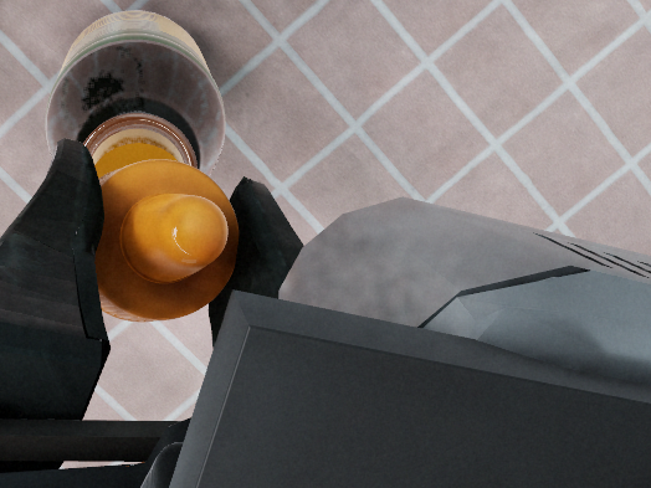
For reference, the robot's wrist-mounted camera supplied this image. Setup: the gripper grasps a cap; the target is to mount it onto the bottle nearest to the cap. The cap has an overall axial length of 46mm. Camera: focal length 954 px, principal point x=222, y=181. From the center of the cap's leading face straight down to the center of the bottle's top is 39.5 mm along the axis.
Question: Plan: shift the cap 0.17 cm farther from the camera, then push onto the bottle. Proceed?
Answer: No. Swing the cap's tail end 11° left and 22° farther from the camera, pivoting on its leading end. Then make that move, and push it straight on.
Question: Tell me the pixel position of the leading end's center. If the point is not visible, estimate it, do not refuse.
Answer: x=142, y=243
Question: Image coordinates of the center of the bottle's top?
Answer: x=137, y=193
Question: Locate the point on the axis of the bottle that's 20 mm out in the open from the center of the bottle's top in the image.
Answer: x=138, y=220
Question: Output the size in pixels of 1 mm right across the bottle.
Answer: 4.1
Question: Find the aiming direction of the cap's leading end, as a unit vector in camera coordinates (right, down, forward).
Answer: [-0.27, 0.11, 0.96]
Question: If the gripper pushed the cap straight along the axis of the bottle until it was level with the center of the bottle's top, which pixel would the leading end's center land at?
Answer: x=140, y=187
